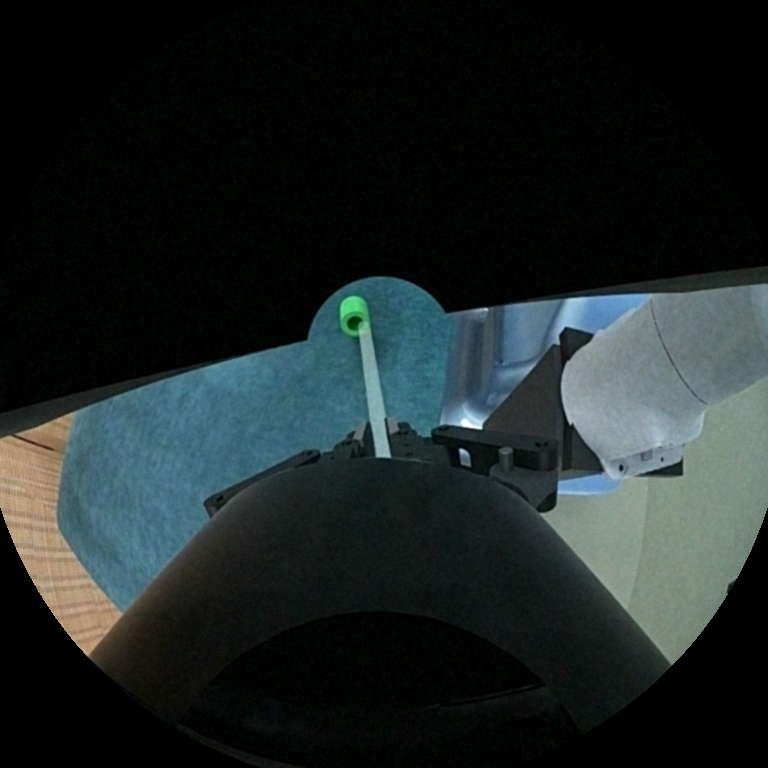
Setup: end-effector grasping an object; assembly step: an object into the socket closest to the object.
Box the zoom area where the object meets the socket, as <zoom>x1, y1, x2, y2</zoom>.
<zoom>330, 290, 430, 390</zoom>
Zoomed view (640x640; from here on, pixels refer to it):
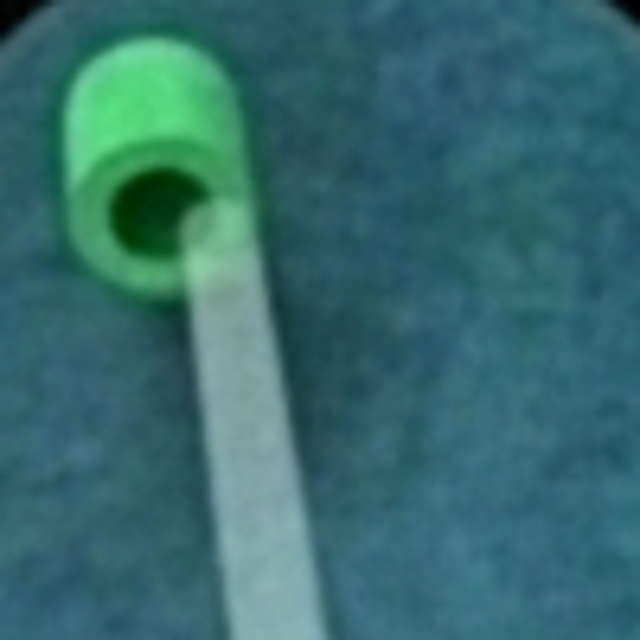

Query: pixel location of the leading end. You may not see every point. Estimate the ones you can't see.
[218, 230]

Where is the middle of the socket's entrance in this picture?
[161, 214]

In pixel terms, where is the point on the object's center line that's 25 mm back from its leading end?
[232, 329]

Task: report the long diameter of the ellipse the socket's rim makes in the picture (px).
111 px

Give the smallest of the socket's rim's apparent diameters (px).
92 px

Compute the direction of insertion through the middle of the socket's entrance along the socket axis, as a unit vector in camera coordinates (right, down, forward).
[-0.14, -0.70, 0.70]

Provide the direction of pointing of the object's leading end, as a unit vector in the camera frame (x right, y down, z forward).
[-0.14, -0.71, 0.69]

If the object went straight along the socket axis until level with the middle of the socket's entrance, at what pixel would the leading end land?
[217, 225]

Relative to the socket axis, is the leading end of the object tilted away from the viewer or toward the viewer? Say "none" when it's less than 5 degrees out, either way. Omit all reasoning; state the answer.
none

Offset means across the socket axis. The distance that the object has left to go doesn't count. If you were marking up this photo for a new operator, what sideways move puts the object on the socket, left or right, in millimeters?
Left, 8.0 mm

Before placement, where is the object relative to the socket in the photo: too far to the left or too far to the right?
It's too far to the right.

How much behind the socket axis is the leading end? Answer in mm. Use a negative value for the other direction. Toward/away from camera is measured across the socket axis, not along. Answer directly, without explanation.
3.2

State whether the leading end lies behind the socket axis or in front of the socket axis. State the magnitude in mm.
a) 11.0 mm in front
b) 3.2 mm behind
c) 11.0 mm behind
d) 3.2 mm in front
b
